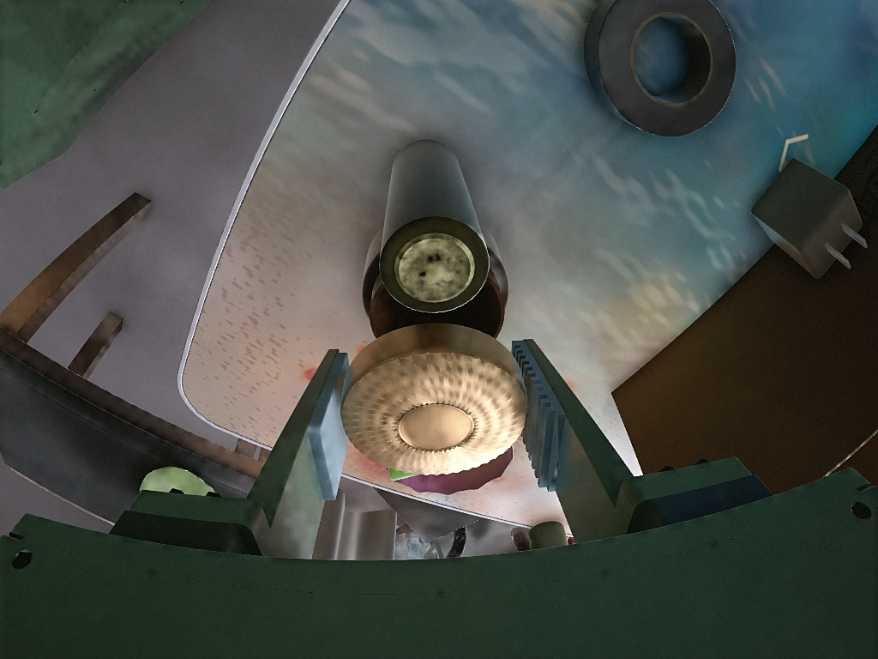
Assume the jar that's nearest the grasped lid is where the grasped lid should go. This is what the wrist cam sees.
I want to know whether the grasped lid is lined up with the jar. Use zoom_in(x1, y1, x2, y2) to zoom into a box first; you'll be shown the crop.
zoom_in(250, 170, 590, 510)
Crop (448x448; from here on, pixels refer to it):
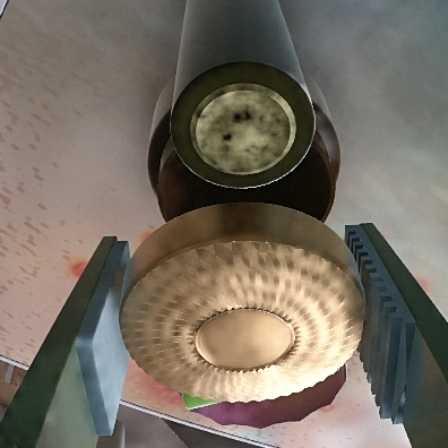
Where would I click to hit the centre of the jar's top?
(247, 196)
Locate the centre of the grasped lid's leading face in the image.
(241, 295)
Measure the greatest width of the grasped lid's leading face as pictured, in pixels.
235 px
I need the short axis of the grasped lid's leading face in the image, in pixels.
164 px
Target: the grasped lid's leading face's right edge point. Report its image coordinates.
(358, 286)
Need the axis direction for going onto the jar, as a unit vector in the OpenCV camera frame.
[-0.05, -0.61, 0.79]
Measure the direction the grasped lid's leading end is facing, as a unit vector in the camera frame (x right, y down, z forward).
[-0.05, -0.61, 0.79]
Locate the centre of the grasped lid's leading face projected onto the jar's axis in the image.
(253, 269)
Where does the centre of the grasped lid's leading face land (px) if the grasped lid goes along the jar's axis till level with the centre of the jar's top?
(237, 221)
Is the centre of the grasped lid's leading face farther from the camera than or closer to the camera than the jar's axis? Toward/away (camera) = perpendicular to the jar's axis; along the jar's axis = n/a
farther
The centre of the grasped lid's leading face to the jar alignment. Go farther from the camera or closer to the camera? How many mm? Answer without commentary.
closer, 8.1 mm
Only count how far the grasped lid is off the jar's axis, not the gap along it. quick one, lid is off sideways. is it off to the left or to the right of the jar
to the left
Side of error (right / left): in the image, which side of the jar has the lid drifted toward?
Left
